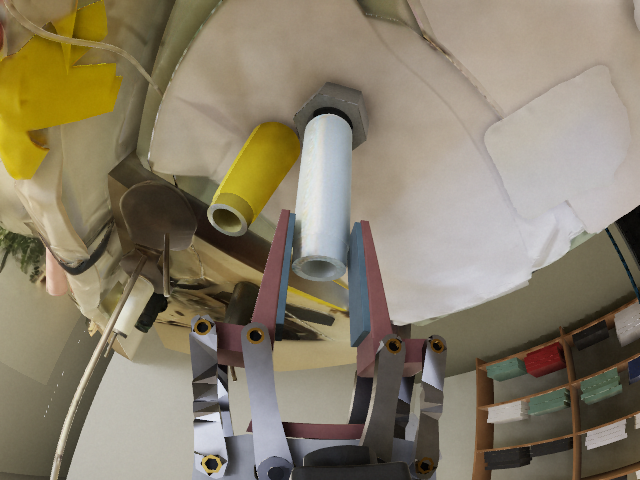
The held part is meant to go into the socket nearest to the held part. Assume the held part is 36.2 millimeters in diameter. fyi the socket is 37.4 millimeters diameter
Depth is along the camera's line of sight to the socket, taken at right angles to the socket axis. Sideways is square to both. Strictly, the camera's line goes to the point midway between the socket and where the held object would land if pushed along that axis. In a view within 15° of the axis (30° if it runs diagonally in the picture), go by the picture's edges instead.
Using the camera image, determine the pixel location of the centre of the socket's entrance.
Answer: (329, 128)
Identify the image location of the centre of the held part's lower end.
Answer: (328, 132)
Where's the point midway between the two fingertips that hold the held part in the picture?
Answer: (322, 231)
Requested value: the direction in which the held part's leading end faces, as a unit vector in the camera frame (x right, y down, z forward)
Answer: [0.06, -0.82, 0.56]
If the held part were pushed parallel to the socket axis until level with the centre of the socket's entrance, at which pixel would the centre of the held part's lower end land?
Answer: (329, 129)
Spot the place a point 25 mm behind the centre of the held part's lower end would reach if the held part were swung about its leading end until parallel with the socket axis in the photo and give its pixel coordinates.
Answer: (322, 146)
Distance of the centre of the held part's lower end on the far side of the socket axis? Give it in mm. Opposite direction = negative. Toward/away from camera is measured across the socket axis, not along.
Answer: 0.6
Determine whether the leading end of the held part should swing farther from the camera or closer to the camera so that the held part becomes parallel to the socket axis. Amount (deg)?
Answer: 5° farther
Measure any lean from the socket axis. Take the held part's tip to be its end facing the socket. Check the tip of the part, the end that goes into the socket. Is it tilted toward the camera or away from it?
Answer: Toward the camera
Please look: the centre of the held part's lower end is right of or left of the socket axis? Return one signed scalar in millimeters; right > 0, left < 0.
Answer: 0.5
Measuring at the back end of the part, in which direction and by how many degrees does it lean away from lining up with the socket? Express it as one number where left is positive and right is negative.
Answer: -10°
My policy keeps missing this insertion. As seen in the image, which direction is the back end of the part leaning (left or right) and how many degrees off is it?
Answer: Right, 10 degrees
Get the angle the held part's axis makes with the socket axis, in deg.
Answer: 12
